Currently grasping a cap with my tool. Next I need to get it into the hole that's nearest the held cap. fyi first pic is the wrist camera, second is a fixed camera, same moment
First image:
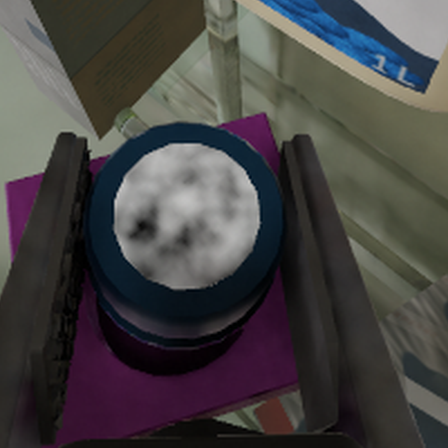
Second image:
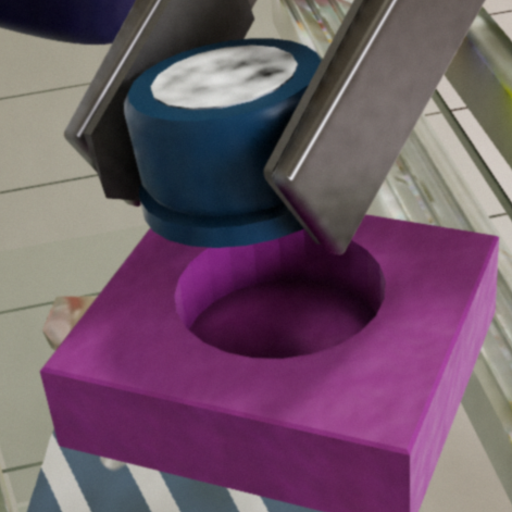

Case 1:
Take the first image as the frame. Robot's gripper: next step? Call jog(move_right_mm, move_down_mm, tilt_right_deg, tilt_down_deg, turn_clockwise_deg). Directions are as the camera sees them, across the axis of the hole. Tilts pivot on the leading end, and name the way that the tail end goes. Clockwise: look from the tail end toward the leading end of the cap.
jog(-5.3, 1.3, -8, -1, 0)
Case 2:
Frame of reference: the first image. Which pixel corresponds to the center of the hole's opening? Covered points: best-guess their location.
(170, 276)
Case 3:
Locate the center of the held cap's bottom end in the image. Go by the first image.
(182, 245)
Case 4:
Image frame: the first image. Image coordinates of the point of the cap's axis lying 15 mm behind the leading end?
(185, 226)
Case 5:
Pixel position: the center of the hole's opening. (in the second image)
(279, 288)
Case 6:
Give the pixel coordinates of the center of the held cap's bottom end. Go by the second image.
(246, 191)
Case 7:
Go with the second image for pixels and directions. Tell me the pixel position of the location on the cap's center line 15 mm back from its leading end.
(233, 123)
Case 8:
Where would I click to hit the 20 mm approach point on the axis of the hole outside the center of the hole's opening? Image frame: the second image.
(272, 209)
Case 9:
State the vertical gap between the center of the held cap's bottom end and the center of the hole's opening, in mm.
23.1
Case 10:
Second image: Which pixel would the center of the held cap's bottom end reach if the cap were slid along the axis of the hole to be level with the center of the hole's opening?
(256, 282)
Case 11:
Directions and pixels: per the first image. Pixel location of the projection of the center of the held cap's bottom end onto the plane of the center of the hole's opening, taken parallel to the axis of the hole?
(192, 271)
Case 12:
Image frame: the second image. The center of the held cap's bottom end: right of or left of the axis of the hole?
Left
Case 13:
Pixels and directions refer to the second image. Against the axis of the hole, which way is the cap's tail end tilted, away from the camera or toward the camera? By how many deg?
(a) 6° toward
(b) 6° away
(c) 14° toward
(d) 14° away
b
